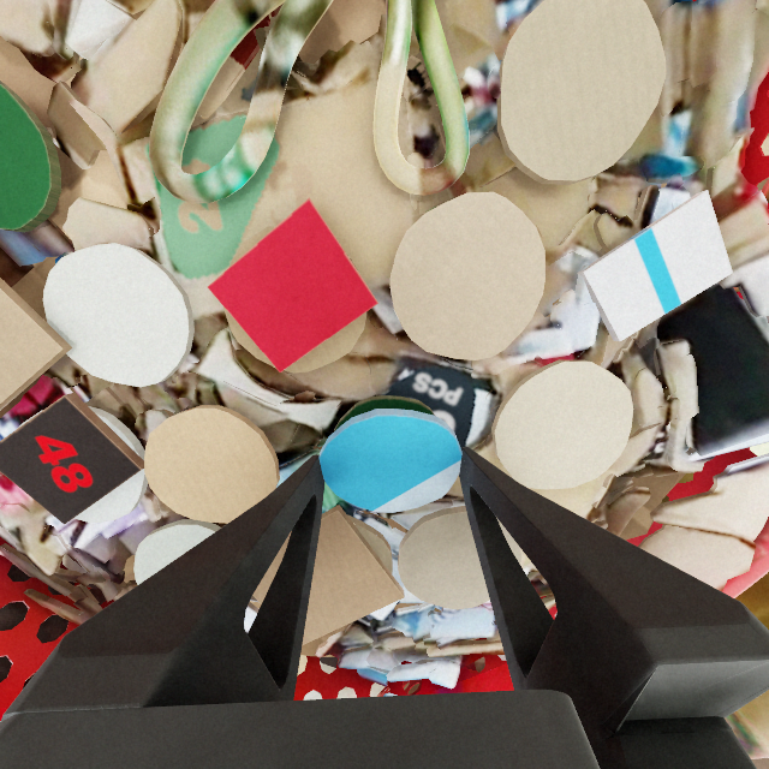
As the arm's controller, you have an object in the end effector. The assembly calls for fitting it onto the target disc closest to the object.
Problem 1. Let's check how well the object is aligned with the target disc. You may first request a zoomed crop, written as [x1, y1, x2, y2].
[310, 310, 570, 570]
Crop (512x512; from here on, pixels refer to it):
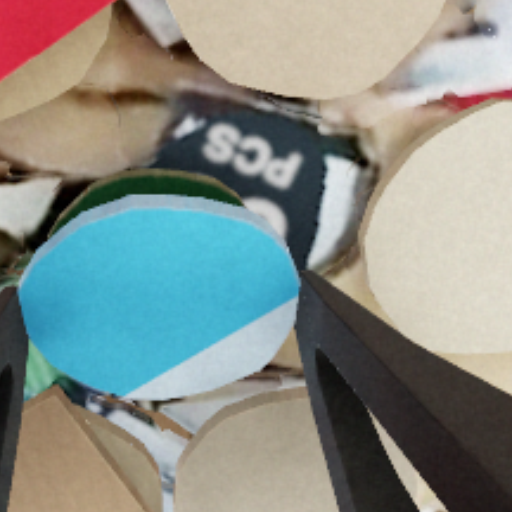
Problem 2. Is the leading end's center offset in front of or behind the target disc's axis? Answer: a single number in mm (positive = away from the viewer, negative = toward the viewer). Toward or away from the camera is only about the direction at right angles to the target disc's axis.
-0.7
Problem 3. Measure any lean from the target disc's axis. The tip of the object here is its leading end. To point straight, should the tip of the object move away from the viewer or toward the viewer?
away
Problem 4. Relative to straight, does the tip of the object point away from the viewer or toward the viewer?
toward
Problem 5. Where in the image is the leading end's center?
x=159, y=300
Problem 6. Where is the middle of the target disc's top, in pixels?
x=158, y=284
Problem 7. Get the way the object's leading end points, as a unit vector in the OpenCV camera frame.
[-0.03, -0.52, 0.85]
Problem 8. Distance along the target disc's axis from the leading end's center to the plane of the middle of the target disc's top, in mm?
8.1 mm
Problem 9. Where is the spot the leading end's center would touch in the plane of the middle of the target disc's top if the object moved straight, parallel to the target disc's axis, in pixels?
x=158, y=281
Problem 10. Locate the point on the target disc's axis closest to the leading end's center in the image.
x=159, y=303
